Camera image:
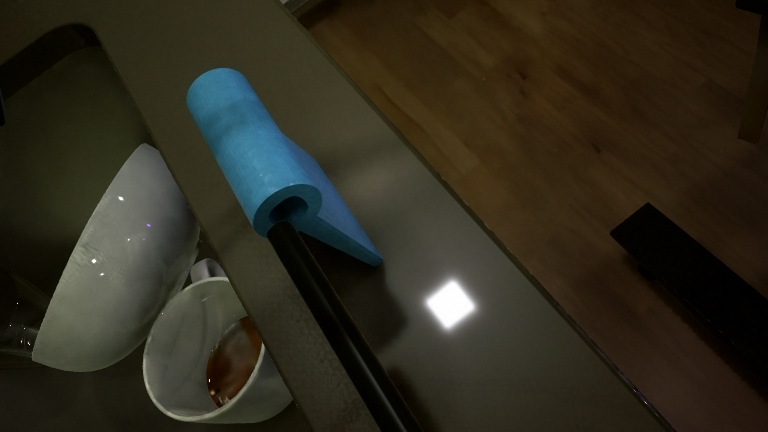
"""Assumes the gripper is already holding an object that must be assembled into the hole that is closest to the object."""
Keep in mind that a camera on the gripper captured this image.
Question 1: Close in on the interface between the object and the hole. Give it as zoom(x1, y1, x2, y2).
zoom(190, 160, 340, 310)
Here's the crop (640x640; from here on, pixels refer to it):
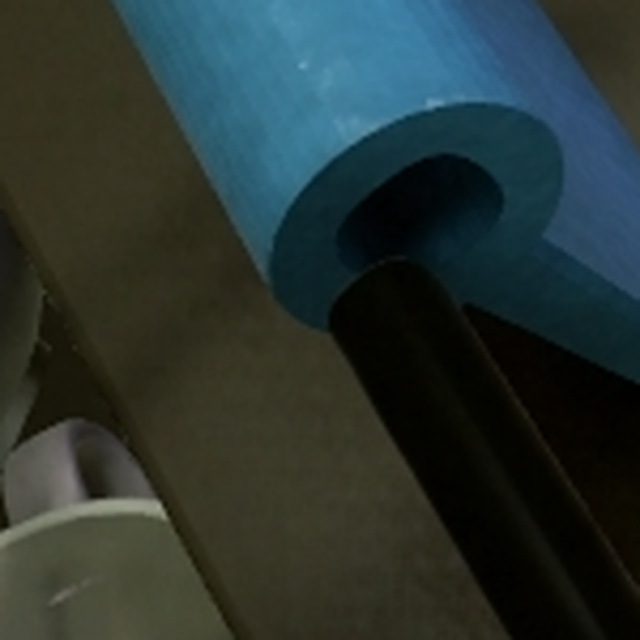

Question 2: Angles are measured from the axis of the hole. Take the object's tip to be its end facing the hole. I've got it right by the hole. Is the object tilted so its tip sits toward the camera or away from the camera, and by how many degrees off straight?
Tip away from the camera, 3°

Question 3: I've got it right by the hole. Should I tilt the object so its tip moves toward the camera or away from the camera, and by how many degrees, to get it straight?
Tip toward the camera, 3°

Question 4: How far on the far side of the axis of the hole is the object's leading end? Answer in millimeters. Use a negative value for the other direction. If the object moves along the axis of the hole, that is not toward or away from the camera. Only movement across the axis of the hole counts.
-6.6

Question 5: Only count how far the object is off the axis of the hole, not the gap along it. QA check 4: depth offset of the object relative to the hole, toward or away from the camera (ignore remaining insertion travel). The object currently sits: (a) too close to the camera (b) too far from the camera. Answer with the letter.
a
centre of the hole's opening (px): [420, 222]
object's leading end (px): [379, 295]
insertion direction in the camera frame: [-0.49, -0.68, 0.54]
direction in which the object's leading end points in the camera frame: [-0.50, -0.64, 0.59]
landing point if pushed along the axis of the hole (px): [328, 207]
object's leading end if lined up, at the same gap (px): [472, 308]
